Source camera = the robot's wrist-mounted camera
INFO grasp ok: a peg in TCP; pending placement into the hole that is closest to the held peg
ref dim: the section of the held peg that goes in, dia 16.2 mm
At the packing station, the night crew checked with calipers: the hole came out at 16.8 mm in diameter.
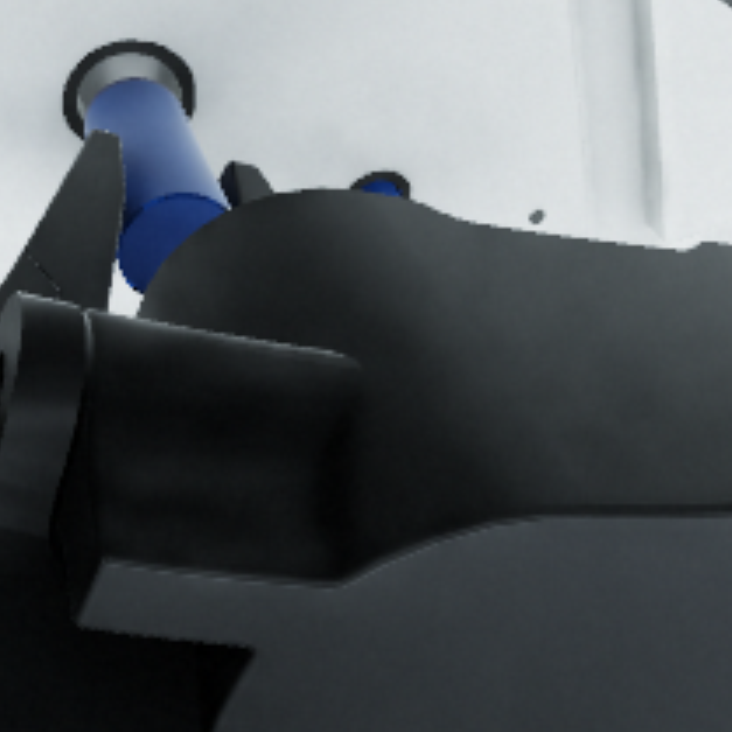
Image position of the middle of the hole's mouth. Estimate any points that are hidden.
(129, 99)

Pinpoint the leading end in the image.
(133, 122)

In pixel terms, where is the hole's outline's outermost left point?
(77, 108)

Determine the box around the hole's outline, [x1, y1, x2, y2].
[76, 53, 181, 144]

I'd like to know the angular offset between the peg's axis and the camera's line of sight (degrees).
21

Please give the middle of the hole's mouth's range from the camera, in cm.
21.7 cm

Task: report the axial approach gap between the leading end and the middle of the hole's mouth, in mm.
4

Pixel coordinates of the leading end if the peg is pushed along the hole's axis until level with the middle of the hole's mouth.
(131, 111)

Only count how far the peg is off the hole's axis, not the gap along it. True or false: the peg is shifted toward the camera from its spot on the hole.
False

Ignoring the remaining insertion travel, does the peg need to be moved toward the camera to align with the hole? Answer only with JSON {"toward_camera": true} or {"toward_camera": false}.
{"toward_camera": true}

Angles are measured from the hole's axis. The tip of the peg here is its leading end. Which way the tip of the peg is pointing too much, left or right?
It points too much to the left.

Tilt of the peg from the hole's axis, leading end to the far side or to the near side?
far side

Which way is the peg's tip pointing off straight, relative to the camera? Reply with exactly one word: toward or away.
away
